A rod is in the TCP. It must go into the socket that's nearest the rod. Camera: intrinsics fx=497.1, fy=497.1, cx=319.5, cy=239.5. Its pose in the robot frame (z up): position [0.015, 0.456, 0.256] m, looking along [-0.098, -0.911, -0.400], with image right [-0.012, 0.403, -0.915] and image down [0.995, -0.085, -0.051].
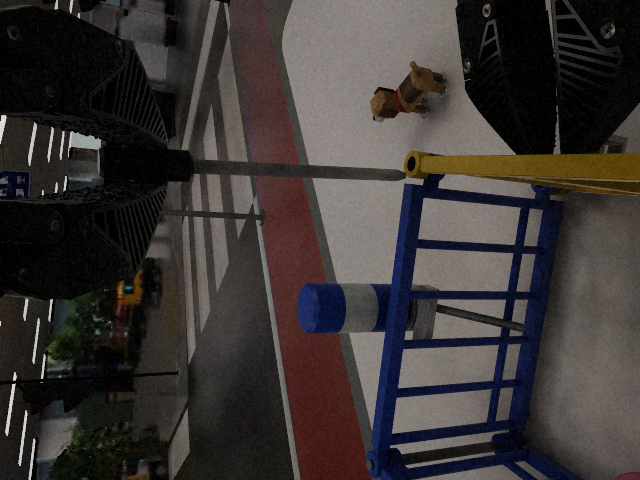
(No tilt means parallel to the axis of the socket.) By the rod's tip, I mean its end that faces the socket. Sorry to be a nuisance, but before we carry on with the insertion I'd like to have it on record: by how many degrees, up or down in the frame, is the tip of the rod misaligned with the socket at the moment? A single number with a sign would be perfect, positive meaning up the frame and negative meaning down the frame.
+3°
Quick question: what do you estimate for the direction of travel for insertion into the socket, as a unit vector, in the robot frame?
[0.00, 0.00, -1.00]
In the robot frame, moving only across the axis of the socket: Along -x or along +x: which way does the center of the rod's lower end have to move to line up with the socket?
-x
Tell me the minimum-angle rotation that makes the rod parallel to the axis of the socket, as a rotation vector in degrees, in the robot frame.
[4, -5, 0]
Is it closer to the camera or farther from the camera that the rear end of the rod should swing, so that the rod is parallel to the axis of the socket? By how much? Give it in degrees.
farther, 5 deg
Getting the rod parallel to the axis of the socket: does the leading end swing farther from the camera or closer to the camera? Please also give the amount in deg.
closer, 5 deg
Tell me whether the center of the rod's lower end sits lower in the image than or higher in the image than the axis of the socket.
lower
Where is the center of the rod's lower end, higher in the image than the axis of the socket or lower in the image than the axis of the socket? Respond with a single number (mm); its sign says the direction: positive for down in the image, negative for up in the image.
6.3
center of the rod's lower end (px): (404, 175)
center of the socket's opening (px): (411, 164)
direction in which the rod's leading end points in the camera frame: [0.88, -0.03, 0.47]
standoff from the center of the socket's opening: 1.9 mm
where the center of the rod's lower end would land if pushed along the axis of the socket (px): (407, 176)
